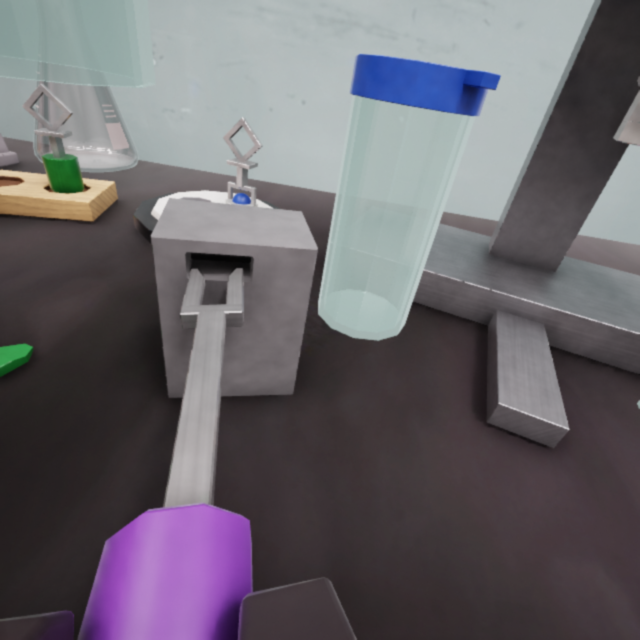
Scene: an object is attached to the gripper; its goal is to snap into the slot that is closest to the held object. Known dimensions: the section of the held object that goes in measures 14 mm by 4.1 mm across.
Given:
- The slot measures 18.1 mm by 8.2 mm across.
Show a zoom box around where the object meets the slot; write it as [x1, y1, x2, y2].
[80, 220, 300, 440]
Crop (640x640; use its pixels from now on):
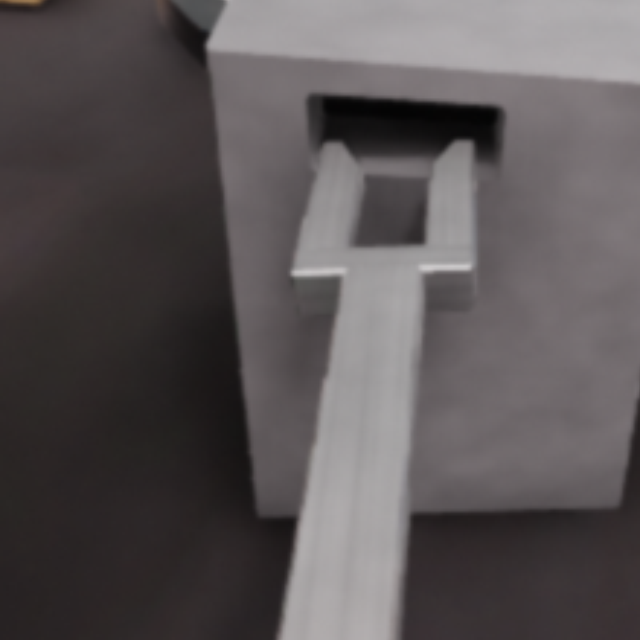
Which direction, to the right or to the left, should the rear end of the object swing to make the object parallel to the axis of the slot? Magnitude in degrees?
Right, 1°
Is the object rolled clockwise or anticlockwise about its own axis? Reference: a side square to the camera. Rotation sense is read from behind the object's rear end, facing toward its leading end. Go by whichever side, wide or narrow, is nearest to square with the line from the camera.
Anticlockwise
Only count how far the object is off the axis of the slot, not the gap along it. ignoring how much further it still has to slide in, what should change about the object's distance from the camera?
make it closer
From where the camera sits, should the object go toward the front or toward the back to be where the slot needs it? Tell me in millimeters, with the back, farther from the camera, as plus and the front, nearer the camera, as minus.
-1.8 mm
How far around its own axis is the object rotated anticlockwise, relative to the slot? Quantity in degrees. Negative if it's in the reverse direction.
+5
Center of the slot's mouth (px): x=407, y=139
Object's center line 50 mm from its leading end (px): x=351, y=571
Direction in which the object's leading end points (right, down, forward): [-0.17, -0.58, 0.80]
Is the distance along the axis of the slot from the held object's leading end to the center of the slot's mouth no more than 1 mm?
Yes
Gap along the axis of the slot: 0.7 mm
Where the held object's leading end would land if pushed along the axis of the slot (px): x=401, y=155
